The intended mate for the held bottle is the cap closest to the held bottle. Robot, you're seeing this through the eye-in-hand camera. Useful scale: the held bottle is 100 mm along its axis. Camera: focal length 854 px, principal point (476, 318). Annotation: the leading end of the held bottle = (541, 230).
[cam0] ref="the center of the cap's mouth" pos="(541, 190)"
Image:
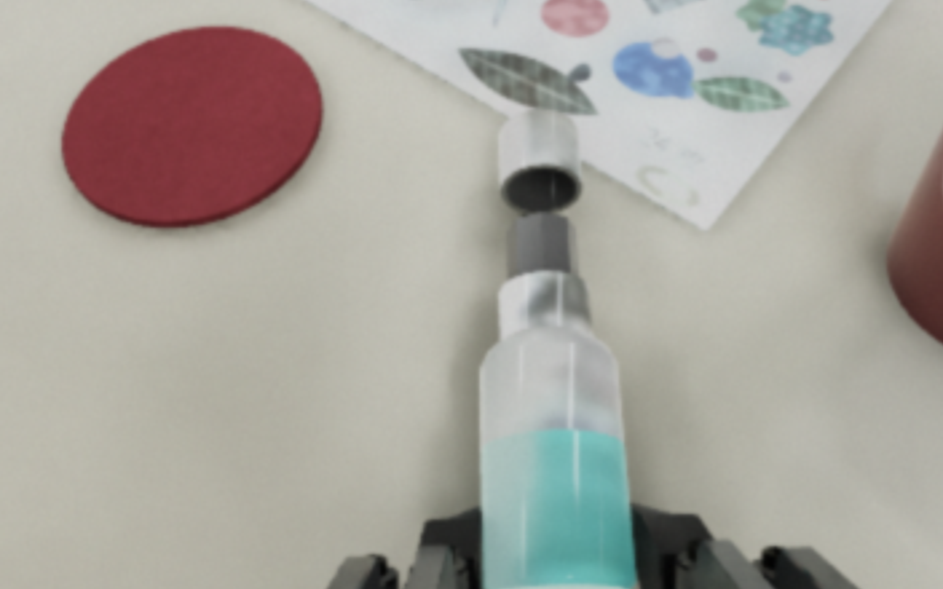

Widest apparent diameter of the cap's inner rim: 70 px
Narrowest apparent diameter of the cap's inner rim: 43 px
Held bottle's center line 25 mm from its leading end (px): (545, 309)
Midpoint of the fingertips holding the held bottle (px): (552, 510)
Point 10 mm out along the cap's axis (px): (542, 217)
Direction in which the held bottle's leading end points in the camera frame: [-0.01, -0.91, 0.42]
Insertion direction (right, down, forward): [-0.01, -0.87, 0.49]
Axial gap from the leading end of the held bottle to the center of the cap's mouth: 19.4 mm
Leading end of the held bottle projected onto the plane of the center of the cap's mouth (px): (538, 177)
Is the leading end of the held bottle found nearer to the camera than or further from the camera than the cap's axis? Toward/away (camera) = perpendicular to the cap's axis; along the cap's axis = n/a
Nearer
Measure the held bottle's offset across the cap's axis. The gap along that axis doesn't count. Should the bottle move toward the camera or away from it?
away
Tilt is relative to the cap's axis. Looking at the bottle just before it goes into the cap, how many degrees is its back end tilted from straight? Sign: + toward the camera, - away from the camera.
-5°
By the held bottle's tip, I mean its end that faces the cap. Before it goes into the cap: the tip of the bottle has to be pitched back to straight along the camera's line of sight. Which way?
Away from the lens
